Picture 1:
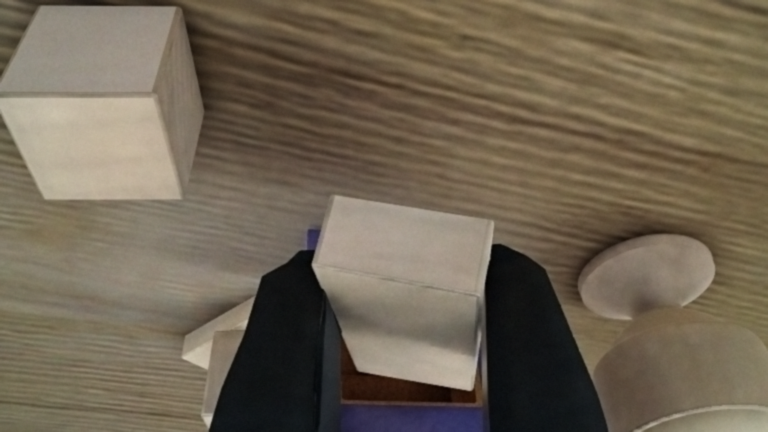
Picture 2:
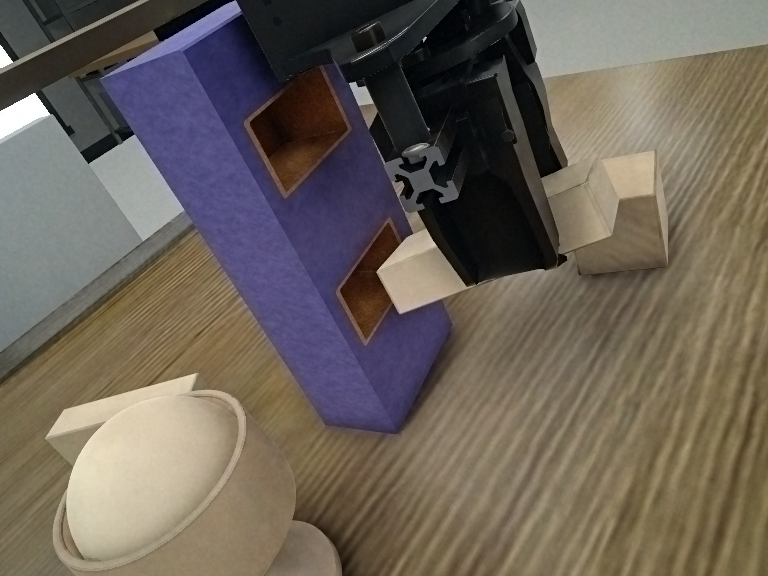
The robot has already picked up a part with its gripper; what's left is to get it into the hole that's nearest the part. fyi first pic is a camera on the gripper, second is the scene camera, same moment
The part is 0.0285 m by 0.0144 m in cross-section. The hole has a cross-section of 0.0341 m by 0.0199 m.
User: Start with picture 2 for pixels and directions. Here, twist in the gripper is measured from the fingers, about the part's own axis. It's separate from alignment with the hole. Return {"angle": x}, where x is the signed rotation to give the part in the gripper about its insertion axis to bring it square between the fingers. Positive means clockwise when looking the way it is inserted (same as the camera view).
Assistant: {"angle": -12.3}

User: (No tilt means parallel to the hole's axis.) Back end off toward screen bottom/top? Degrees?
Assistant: Toward screen top, 17.6°

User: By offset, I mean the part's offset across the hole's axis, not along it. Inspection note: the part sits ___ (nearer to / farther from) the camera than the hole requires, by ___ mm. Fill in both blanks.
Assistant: Nearer to, 2.1 mm

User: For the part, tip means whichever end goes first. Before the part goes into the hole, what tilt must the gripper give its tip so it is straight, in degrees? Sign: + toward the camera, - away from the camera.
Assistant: -2.8°

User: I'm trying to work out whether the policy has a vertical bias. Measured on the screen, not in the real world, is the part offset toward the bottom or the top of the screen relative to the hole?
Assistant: Top

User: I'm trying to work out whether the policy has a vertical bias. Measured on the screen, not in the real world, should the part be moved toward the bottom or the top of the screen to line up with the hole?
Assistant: Bottom

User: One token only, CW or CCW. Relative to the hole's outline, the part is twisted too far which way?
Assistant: CW

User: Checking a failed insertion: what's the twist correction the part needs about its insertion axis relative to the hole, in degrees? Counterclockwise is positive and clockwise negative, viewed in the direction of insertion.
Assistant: 13.6°

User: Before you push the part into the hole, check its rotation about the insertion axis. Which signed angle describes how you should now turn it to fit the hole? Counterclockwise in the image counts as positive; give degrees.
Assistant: +13.6°
